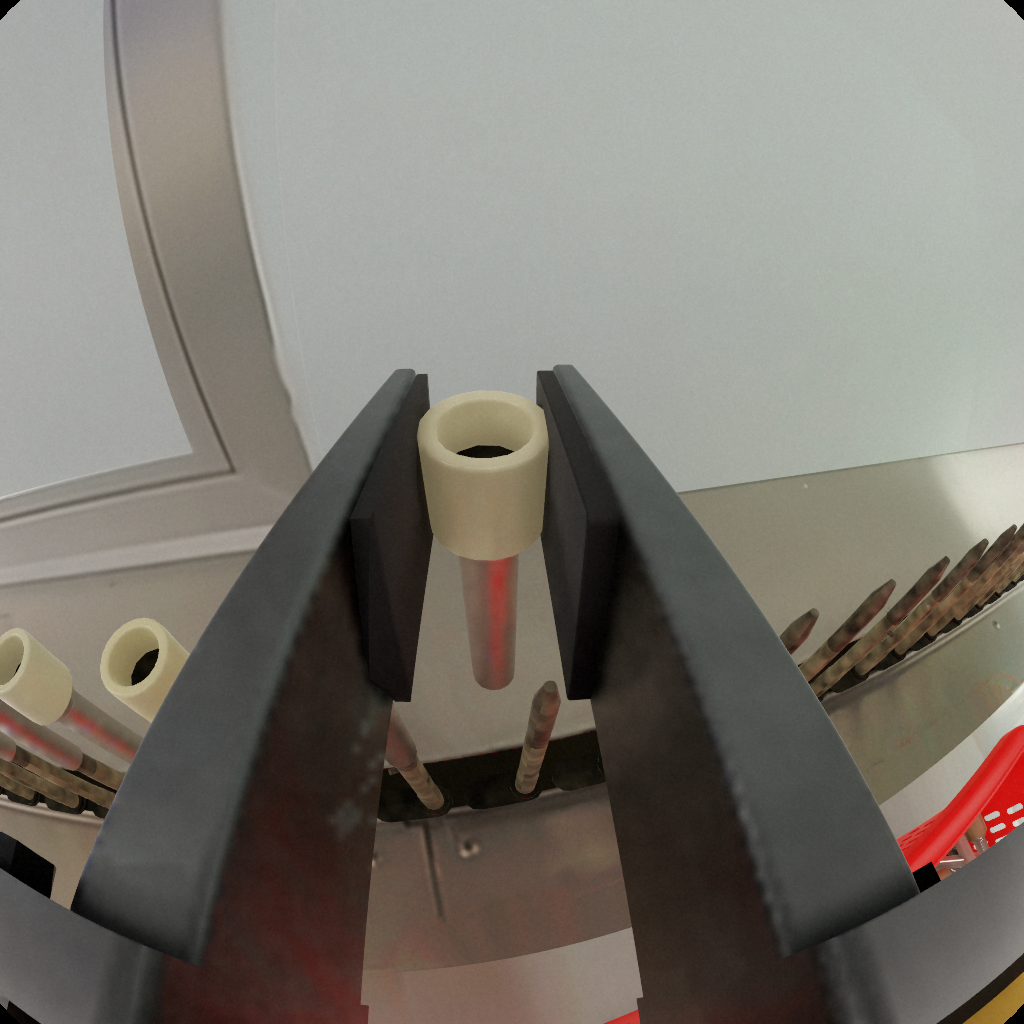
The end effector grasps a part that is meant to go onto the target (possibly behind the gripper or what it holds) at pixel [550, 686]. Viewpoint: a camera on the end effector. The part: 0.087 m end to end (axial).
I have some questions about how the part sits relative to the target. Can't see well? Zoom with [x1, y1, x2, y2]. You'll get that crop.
[420, 580, 590, 750]
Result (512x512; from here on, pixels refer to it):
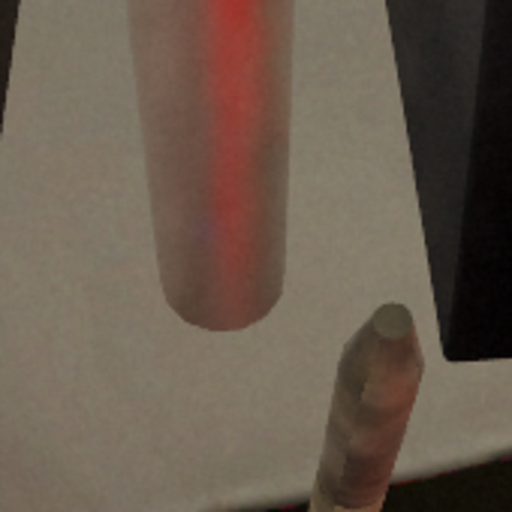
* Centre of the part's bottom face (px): (222, 275)
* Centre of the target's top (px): (393, 320)
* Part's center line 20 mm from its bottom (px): (218, 176)
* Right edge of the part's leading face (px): (285, 282)
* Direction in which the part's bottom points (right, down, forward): [-0.01, 0.70, 0.72]
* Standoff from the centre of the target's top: 1.3 mm
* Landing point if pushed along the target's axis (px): (222, 281)
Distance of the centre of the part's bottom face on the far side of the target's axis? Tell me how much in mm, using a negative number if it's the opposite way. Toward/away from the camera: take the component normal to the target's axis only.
2.2
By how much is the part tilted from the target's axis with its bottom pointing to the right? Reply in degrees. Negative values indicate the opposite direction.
1
